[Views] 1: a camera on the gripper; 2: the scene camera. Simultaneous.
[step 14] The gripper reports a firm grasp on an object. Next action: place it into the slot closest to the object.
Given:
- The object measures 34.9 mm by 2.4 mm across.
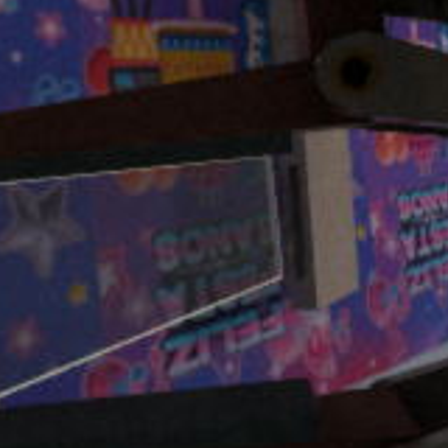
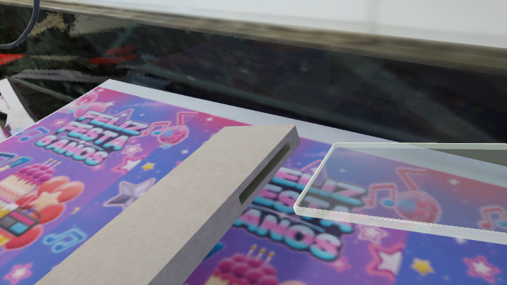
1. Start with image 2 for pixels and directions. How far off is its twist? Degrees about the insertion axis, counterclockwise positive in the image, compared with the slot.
+2
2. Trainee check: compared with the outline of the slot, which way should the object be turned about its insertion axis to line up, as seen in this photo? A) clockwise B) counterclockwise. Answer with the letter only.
A
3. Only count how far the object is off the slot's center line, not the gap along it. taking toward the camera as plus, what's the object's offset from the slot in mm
+5 mm
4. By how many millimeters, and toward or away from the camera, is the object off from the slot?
5 mm toward the camera.
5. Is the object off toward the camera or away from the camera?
toward the camera
